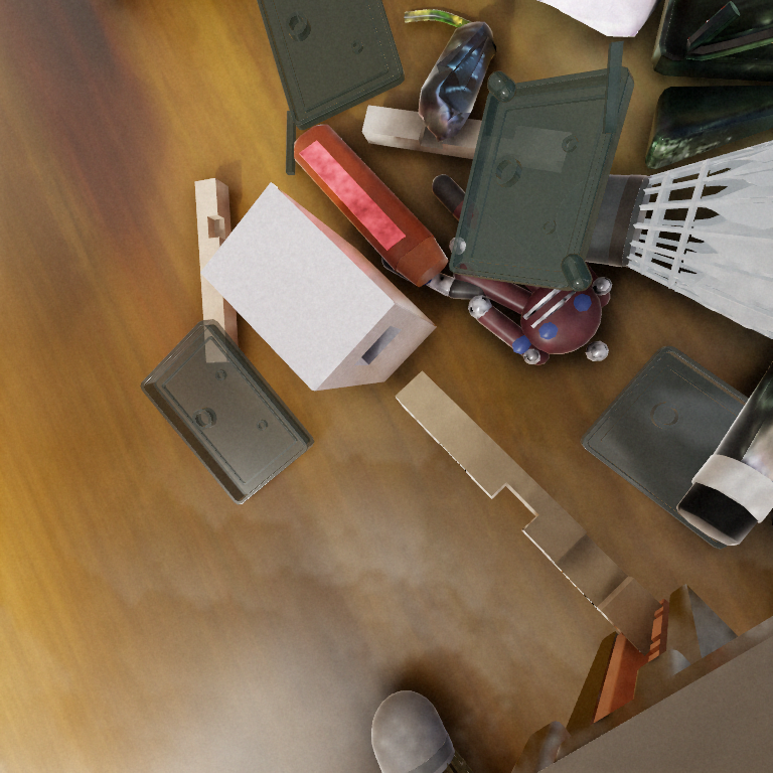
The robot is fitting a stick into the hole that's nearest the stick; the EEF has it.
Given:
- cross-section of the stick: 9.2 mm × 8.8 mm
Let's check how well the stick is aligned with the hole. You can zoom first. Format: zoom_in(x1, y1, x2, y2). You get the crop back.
zoom_in(300, 290, 520, 510)
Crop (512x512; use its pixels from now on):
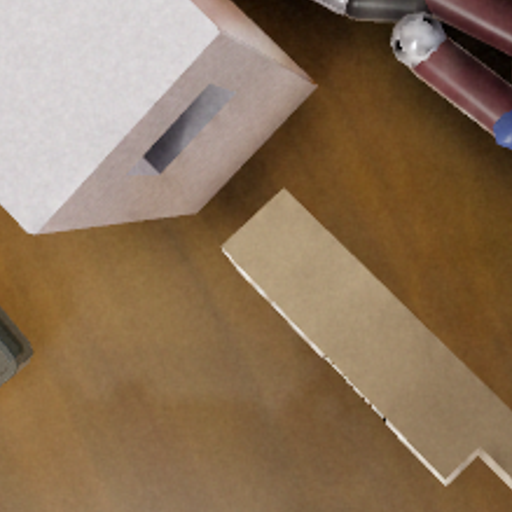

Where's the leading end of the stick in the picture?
(259, 229)

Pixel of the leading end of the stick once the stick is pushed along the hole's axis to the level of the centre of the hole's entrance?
(164, 133)

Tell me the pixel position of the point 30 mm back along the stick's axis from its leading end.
(459, 431)

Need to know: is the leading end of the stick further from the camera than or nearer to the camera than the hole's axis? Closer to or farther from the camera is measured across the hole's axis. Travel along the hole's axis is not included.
nearer

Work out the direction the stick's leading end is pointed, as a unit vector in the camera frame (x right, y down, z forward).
[-0.65, -0.67, 0.36]

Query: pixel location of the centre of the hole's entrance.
(183, 131)

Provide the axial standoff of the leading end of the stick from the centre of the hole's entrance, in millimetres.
15.1 mm

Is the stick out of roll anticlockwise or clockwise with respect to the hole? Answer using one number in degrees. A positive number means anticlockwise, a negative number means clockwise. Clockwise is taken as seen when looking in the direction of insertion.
-14.6

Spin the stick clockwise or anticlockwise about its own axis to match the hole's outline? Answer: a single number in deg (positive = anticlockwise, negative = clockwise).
14.6

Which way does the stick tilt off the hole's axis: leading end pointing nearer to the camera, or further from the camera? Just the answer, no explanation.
further

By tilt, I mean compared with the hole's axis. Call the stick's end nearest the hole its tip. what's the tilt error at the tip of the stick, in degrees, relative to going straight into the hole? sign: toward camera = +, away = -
-12.8°

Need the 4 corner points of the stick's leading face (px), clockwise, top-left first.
(220, 246), (283, 187), (295, 212), (236, 268)

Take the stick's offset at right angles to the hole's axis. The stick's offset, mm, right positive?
-1.7 mm

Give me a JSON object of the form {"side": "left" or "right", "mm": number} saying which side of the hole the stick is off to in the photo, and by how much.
{"side": "left", "mm": 1.7}

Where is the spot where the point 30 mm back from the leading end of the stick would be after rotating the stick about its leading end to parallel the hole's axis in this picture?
(458, 429)

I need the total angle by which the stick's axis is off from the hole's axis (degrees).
12.8°
